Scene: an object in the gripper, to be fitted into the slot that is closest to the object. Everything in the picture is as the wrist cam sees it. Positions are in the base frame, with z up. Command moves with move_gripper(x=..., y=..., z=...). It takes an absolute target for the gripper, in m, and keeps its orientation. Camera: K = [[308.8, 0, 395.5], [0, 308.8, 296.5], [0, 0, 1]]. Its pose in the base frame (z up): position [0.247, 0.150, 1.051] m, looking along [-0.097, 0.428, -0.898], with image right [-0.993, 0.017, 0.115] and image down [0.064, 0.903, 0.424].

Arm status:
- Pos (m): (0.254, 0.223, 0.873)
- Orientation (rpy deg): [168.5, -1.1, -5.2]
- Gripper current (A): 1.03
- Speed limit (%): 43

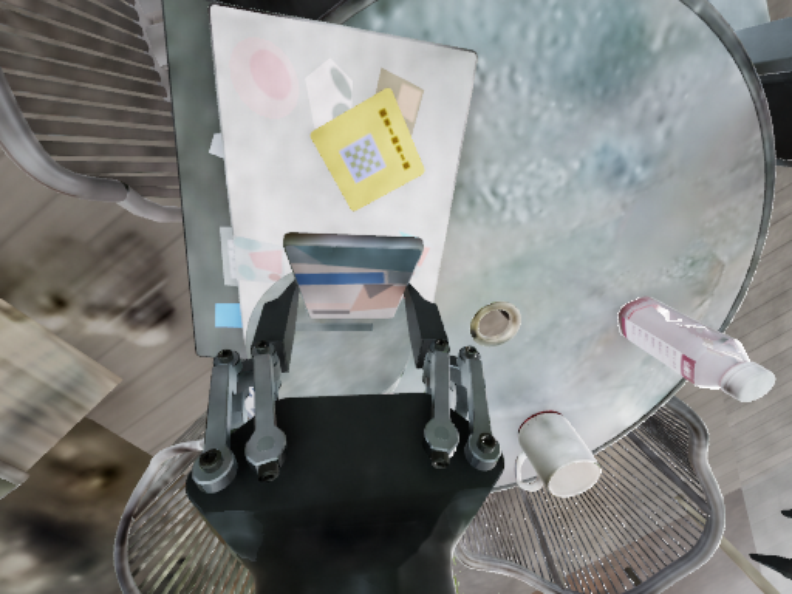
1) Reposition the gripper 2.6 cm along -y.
move_gripper(x=0.254, y=0.197, z=0.873)
